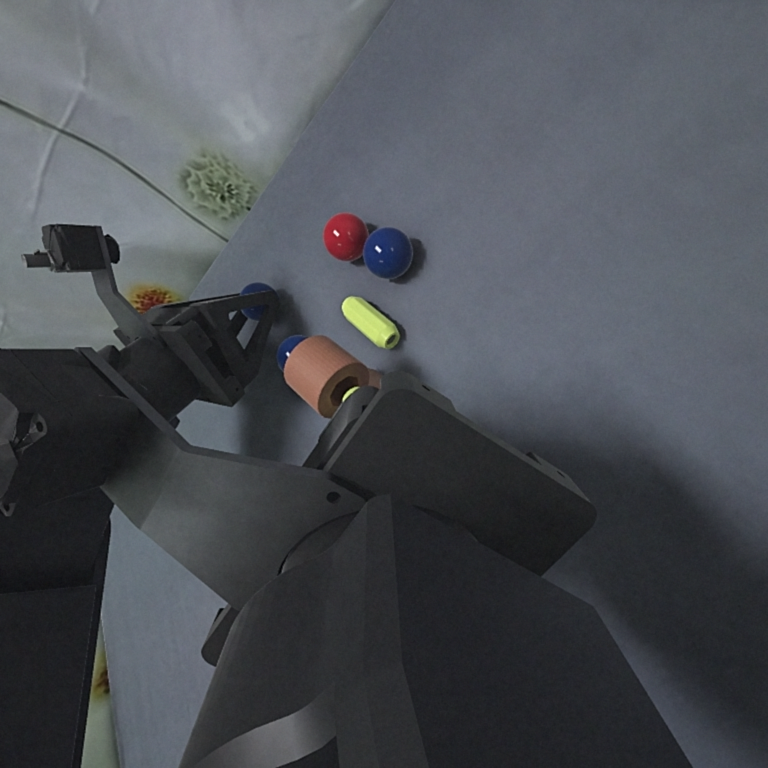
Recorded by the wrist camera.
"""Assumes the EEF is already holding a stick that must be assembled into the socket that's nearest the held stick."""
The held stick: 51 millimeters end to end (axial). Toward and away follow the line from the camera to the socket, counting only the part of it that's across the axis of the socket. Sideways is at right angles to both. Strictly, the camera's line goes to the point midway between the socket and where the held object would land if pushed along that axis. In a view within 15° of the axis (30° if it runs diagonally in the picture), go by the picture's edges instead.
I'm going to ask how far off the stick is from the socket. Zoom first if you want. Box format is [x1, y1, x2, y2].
[290, 350, 390, 450]
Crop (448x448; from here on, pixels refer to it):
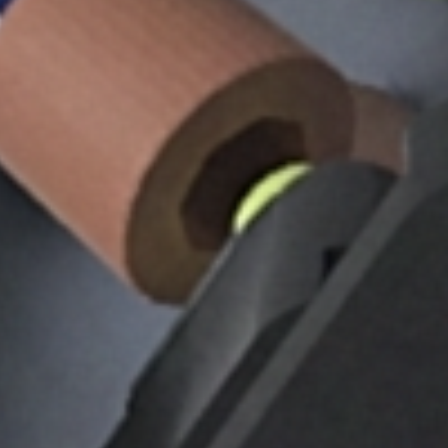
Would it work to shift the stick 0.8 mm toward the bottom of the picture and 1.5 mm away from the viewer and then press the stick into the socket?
No. That move goes the wrong way. Swing the stick's tail end 6° toward the top of the picture, pivoting on its leading end. Move the stick 0.8 mm toward the bottom of the picture and 1.5 mm toward the viewer. Then guide it straight in.
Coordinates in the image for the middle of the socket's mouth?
[245, 185]
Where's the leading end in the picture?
[280, 207]
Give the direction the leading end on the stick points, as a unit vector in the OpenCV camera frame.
[-0.59, -0.59, 0.54]
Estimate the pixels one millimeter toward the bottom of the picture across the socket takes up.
8.0
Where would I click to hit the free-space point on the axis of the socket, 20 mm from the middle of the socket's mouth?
[351, 275]
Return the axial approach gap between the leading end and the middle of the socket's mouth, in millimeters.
5.1
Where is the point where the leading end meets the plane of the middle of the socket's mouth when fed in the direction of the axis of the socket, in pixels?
[255, 185]
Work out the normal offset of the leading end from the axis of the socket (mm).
1.7
